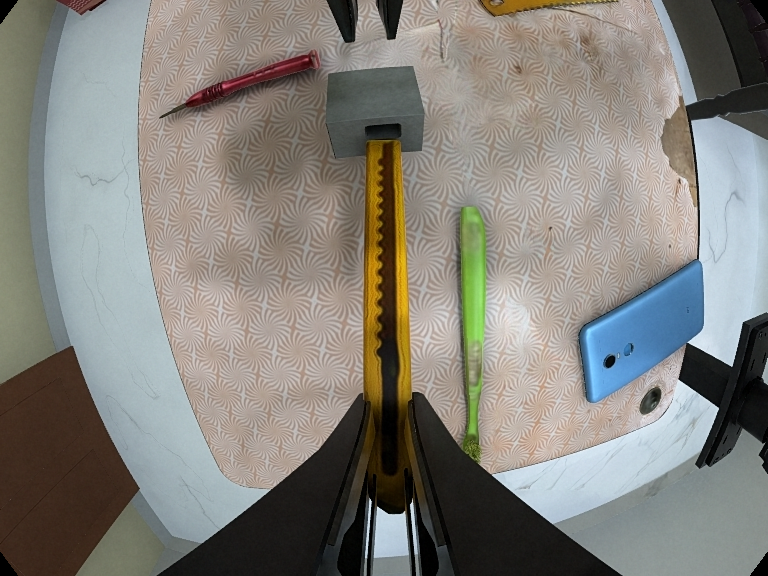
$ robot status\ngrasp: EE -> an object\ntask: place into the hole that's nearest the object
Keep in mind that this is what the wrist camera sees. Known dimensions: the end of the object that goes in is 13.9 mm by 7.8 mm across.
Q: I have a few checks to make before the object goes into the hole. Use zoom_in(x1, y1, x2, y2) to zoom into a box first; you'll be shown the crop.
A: zoom_in(310, 70, 490, 250)
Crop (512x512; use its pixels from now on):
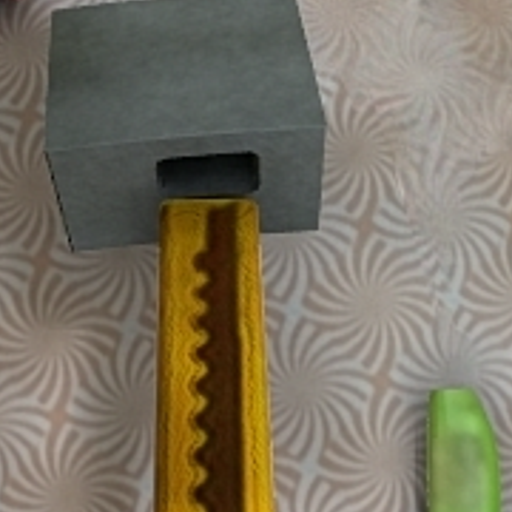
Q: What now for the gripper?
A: Swing the object's tail end 3° right and 3° to the far side, pivoting on its leading end. Roll it 2° counterclockwise, as seen from its tail end. Shift the object 0.6 mm right and 5.4 mm to the near side. Then guide it straight in.
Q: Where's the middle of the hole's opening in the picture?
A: [208, 175]
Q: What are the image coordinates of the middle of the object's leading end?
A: [208, 214]
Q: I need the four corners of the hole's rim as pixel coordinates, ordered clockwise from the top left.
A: [153, 159], [260, 150], [260, 192], [159, 200]
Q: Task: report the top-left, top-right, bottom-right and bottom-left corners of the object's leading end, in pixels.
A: [158, 196], [257, 194], [255, 232], [161, 233]
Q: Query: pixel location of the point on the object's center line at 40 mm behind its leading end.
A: [212, 448]
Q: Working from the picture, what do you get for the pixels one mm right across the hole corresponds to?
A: 7.1
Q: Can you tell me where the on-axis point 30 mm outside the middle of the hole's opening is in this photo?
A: [226, 346]
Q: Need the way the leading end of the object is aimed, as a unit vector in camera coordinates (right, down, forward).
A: [-0.01, -0.94, 0.34]
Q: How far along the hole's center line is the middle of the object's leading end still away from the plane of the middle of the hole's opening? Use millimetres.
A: 2.7 mm
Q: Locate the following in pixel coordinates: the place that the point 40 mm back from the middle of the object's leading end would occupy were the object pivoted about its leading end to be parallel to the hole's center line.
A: [232, 455]
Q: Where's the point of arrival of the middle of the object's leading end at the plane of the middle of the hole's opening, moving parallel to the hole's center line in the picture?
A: [207, 200]
